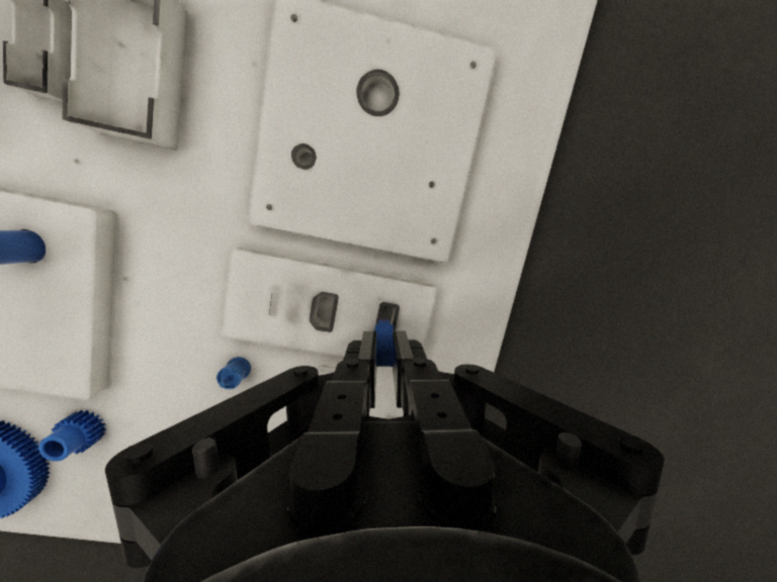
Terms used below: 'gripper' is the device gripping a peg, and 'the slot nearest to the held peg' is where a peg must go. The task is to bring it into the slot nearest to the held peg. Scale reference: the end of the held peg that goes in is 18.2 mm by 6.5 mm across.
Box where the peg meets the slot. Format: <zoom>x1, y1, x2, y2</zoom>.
<zoom>320, 280, 430, 390</zoom>
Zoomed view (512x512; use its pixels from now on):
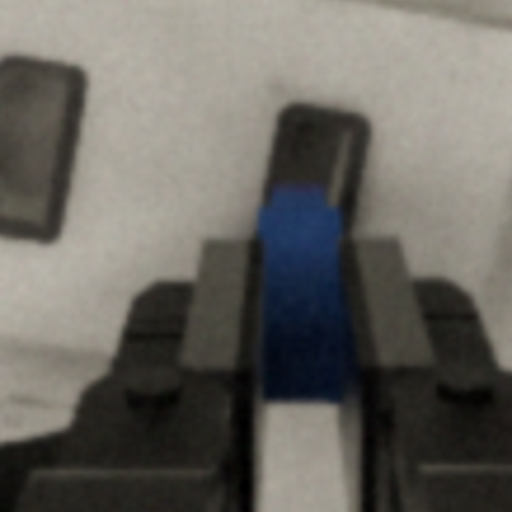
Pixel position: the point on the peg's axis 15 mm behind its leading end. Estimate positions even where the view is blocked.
(299, 310)
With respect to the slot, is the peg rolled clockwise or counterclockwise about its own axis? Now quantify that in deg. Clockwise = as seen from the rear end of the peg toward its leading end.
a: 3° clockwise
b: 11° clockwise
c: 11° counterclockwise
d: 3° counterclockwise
c
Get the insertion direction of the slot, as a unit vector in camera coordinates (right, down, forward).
[-0.06, -0.18, 0.98]
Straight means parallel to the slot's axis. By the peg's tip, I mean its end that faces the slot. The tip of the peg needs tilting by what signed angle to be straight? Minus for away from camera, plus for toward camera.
-7°
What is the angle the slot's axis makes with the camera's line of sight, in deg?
17
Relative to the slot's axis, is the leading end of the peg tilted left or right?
right
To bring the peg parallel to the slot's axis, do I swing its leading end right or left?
left
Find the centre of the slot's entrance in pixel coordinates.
(309, 199)
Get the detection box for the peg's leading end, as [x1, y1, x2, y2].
[271, 183, 324, 317]
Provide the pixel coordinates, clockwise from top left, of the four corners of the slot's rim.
(295, 119), (354, 130), (323, 277), (265, 266)
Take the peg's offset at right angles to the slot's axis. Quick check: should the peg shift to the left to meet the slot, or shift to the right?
It should shift to the right.
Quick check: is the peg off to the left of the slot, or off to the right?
It's off to the left.
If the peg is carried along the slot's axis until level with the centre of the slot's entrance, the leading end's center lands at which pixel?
(296, 242)
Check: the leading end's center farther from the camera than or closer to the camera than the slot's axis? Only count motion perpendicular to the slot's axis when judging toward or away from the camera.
farther
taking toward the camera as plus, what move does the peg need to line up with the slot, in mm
+5.3 mm
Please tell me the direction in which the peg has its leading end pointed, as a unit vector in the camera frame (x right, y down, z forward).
[-0.03, -0.31, 0.95]
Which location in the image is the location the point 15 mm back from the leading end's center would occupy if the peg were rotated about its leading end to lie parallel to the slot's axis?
(303, 294)
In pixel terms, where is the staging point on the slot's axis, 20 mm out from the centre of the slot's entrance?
(318, 250)
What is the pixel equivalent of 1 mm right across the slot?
8.0
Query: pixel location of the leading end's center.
(297, 251)
